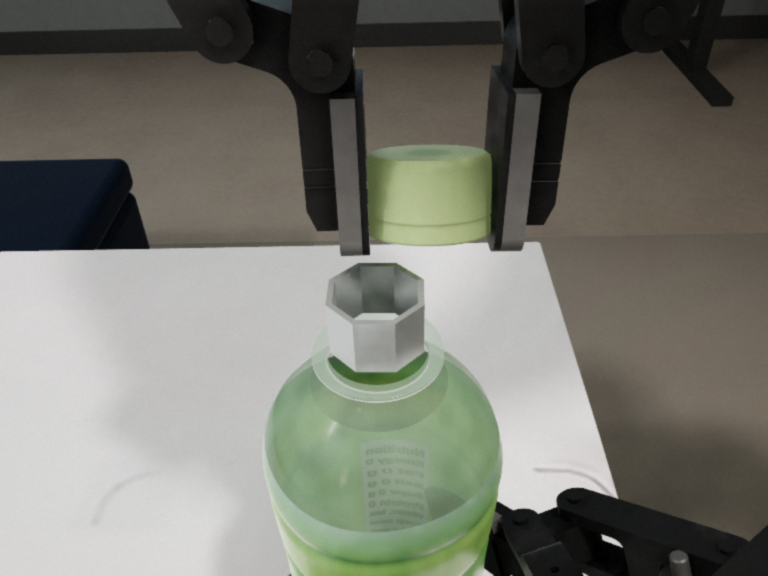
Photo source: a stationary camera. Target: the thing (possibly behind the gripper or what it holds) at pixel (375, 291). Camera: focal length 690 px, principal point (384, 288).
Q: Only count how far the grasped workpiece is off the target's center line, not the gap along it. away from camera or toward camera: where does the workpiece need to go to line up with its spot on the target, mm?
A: toward camera, 13.2 mm

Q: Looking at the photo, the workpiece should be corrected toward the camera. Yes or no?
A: Yes

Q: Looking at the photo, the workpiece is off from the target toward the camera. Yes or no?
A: No

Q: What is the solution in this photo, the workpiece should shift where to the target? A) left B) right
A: A

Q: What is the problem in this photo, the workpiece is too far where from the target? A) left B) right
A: B

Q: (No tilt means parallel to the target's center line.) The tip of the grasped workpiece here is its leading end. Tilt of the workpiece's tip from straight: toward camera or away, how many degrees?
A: Toward, 19°

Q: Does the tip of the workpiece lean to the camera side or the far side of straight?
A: It leans to the camera side, by 19°.

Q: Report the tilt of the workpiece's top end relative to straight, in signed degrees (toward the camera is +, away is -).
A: -19°
